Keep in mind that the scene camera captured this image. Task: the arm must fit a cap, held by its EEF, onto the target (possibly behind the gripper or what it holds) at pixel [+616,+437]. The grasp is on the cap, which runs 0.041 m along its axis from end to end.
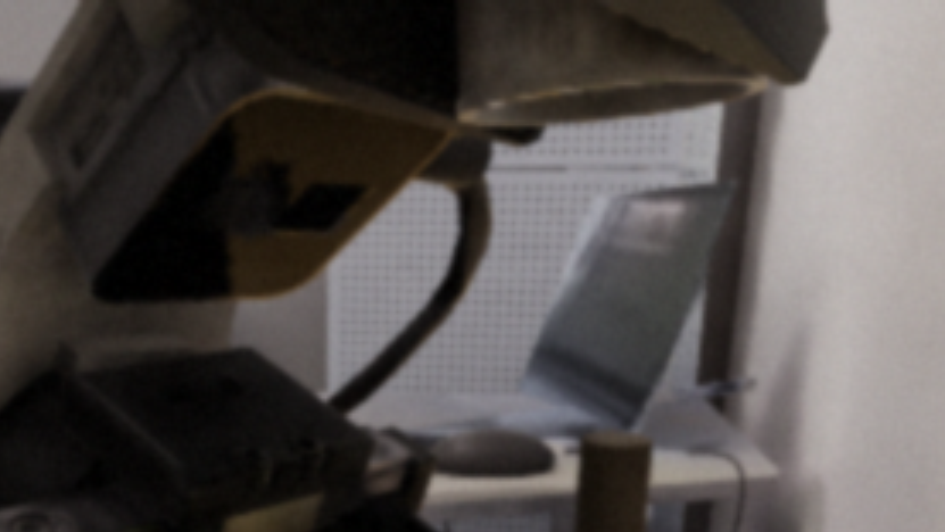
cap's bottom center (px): (606, 105)
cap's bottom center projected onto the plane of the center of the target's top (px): (583, 428)
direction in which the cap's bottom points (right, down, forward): [0.07, 0.98, 0.18]
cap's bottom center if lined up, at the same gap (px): (643, 103)
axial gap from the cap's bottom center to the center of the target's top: 31.5 mm
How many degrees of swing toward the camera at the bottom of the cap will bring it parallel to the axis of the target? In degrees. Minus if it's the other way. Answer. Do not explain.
-5
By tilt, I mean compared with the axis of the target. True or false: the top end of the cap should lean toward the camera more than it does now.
True
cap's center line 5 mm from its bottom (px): (605, 49)
